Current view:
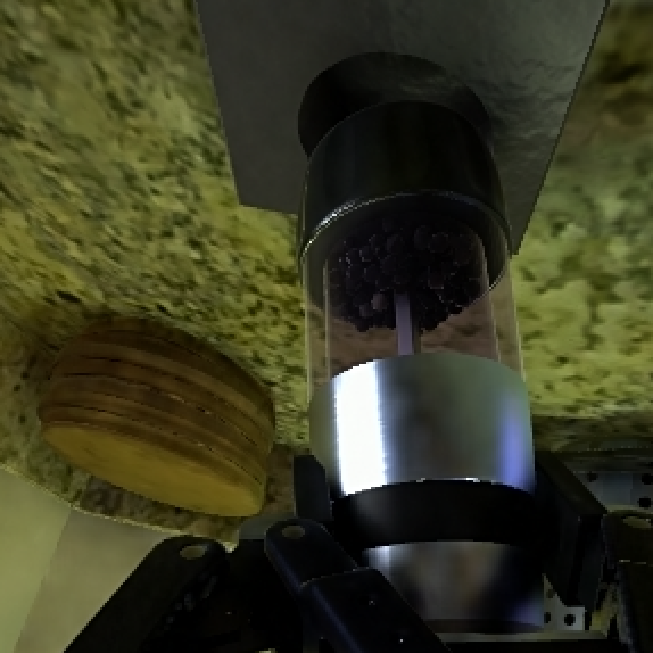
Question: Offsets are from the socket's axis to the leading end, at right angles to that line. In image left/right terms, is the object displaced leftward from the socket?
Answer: No

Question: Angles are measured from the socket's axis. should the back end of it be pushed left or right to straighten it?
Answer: left

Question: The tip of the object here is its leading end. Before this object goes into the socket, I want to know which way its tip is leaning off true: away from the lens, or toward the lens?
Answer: Away from the lens
